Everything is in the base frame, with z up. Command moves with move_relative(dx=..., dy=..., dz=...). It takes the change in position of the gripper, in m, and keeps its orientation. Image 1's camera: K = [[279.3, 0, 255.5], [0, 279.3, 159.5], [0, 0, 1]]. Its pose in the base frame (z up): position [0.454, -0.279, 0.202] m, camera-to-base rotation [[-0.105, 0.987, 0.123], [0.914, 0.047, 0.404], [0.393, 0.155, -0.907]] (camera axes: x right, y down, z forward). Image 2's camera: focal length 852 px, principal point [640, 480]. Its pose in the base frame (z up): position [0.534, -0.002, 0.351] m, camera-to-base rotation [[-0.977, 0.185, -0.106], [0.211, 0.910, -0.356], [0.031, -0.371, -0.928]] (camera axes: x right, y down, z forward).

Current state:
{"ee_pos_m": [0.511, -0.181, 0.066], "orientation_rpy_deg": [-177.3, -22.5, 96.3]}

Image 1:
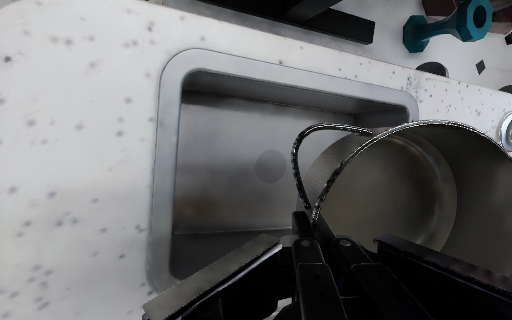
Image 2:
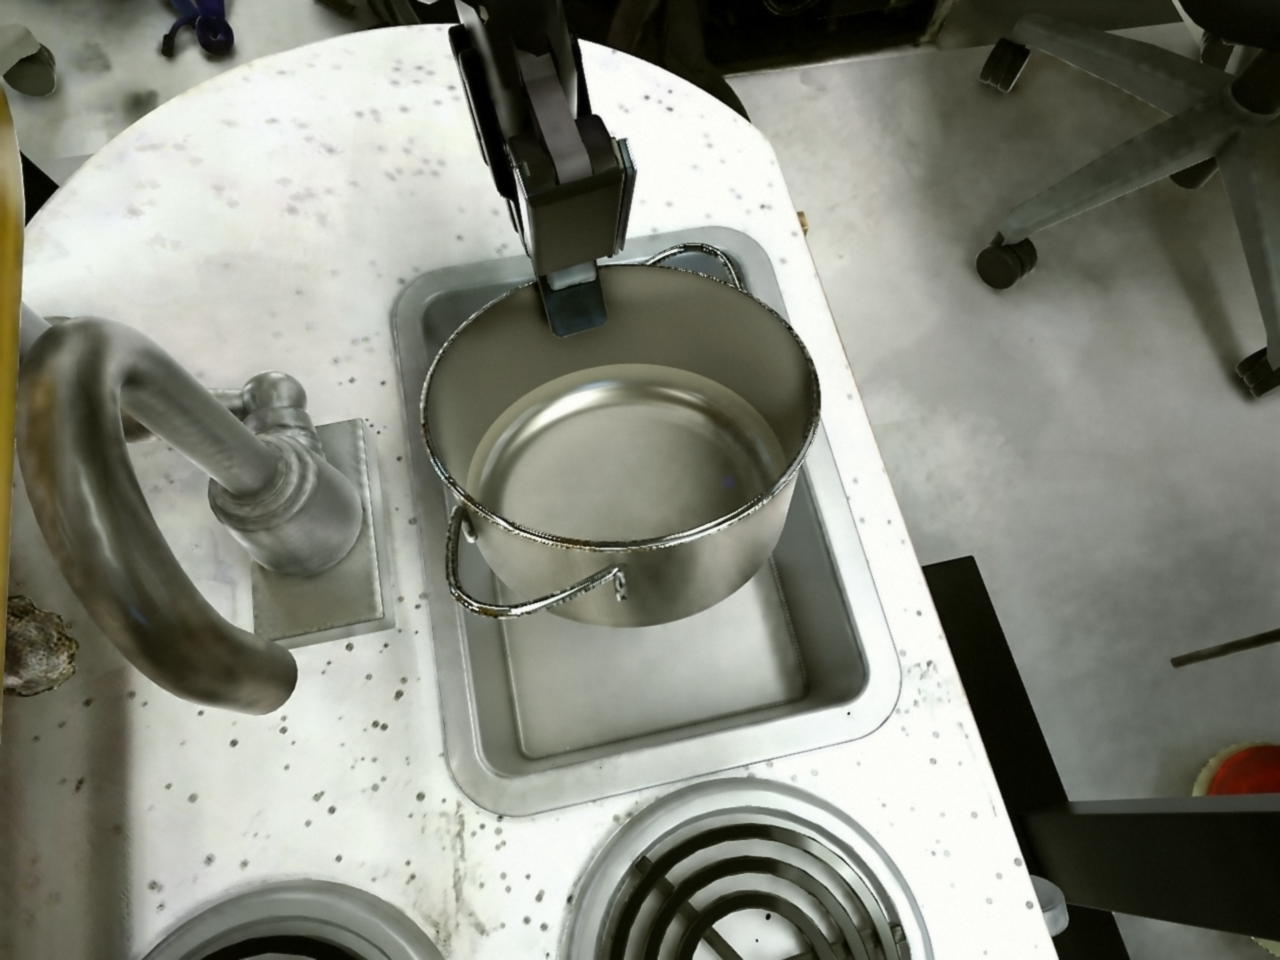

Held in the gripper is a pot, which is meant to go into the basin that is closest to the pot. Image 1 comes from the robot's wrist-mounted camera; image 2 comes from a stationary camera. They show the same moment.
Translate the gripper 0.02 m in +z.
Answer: move_relative(dx=0.000, dy=0.000, dz=0.020)
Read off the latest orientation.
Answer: [-177.3, -22.5, 96.3]
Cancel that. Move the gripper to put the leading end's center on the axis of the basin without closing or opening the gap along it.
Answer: move_relative(dx=-0.005, dy=-0.026, dz=0.000)
